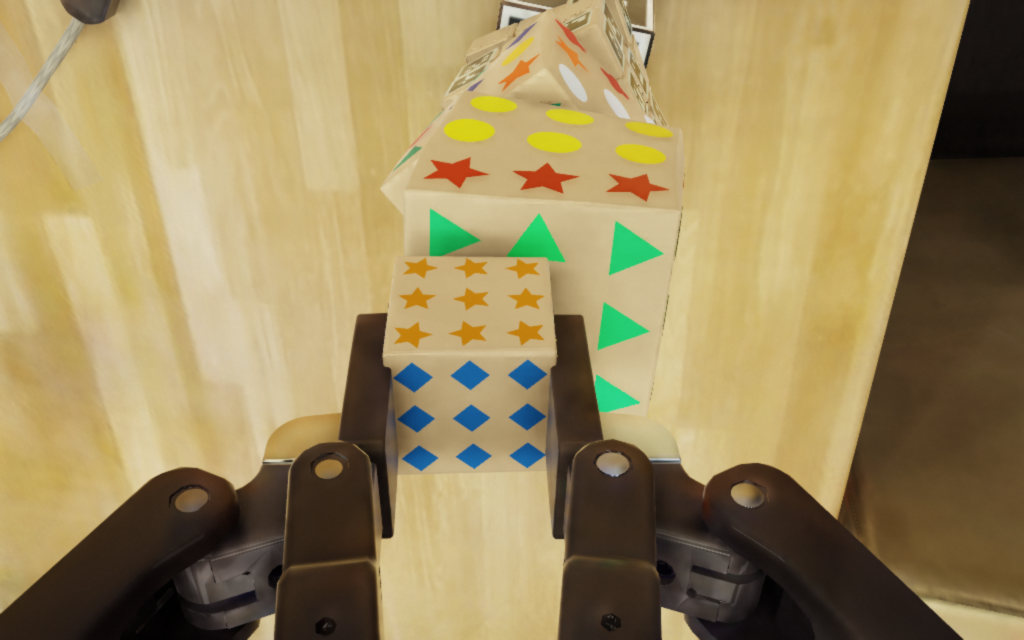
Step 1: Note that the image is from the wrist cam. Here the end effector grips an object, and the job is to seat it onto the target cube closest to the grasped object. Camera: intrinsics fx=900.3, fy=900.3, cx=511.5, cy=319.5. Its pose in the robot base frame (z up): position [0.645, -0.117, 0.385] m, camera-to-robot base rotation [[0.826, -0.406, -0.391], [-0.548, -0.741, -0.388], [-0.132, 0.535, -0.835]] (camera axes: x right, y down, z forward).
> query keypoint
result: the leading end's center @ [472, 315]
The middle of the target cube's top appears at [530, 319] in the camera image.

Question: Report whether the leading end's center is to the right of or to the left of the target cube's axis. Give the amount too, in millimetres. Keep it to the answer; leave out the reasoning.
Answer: left, 12.0 mm

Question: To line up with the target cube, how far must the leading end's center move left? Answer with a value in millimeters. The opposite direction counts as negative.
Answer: -12.0

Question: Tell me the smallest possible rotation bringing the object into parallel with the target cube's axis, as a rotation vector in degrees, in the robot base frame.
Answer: [-9, -5, 0]

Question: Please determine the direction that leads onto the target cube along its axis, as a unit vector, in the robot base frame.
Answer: [0.00, 0.00, -1.00]

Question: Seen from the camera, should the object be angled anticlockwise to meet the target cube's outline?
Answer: No

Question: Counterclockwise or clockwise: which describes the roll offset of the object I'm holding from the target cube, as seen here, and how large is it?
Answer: Counterclockwise, 2°.

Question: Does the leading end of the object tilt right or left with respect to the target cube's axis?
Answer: left

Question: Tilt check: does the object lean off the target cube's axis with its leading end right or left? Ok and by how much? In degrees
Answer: left, 10°

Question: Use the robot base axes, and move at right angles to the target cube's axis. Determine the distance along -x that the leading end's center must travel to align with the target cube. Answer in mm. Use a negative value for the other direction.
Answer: -7.1

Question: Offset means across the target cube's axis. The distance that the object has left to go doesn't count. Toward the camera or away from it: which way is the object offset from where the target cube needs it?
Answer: Toward

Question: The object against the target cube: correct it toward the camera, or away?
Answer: away

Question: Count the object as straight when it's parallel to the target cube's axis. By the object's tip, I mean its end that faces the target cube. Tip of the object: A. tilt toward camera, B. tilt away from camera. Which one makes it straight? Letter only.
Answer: B

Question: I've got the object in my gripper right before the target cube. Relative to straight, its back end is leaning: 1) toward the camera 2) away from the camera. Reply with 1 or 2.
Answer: 2

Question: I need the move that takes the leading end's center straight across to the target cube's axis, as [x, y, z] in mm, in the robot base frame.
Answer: [7.1, -9.8, 0.0]

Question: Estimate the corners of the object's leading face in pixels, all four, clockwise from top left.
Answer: [394, 254], [548, 254], [542, 370], [403, 371]

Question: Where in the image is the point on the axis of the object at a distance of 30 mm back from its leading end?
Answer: [471, 417]

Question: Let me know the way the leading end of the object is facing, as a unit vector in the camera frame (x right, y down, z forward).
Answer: [-0.03, -0.61, 0.79]

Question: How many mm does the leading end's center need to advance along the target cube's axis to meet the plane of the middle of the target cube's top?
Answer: 6.4 mm

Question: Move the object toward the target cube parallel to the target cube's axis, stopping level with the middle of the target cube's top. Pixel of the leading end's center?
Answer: [477, 299]
